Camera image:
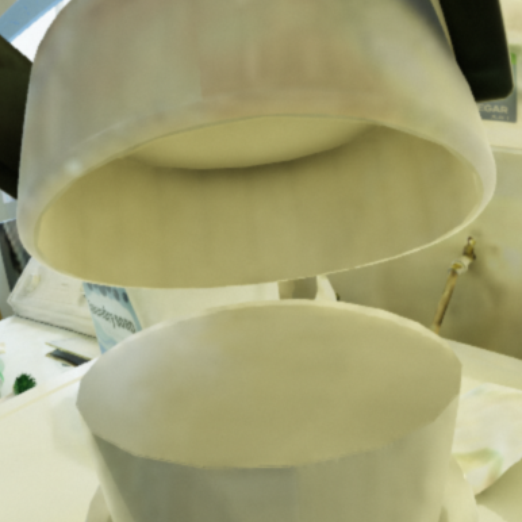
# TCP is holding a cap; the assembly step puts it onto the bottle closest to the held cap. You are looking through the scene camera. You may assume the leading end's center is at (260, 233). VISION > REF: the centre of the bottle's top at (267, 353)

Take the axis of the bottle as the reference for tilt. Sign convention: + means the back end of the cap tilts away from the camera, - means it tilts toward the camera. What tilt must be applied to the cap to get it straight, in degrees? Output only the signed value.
-29

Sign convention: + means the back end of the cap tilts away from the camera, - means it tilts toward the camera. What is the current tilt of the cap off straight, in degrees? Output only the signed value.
+29

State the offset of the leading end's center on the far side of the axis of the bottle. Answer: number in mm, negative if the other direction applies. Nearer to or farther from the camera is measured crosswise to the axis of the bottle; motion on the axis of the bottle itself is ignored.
0

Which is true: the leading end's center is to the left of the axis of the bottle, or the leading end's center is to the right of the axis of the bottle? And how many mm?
0 mm

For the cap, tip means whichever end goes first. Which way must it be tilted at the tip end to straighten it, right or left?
left

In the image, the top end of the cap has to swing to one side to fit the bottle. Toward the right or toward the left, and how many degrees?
Toward the right, 2°
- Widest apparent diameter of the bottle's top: 386 px
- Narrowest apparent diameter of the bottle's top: 166 px
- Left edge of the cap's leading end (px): (43, 272)
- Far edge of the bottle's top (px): (263, 299)
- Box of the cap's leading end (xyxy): [18, 101, 497, 292]
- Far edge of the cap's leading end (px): (268, 286)
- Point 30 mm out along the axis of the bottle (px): (251, 141)
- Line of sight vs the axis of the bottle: 67°
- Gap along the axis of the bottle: 17 mm
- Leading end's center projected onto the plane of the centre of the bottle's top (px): (269, 352)
